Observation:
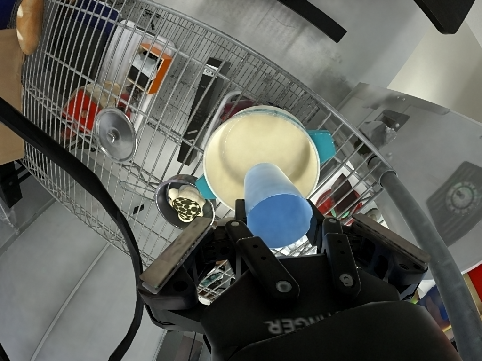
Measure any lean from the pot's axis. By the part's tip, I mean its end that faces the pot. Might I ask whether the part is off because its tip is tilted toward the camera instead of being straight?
No
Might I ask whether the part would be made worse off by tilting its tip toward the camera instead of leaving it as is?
No
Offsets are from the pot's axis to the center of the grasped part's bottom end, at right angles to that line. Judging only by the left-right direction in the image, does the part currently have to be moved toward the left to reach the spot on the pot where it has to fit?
Yes
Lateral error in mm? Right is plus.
5 mm
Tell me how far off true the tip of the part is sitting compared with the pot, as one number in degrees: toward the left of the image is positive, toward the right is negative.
13°
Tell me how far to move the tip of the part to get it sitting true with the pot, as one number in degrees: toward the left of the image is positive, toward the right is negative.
-13°
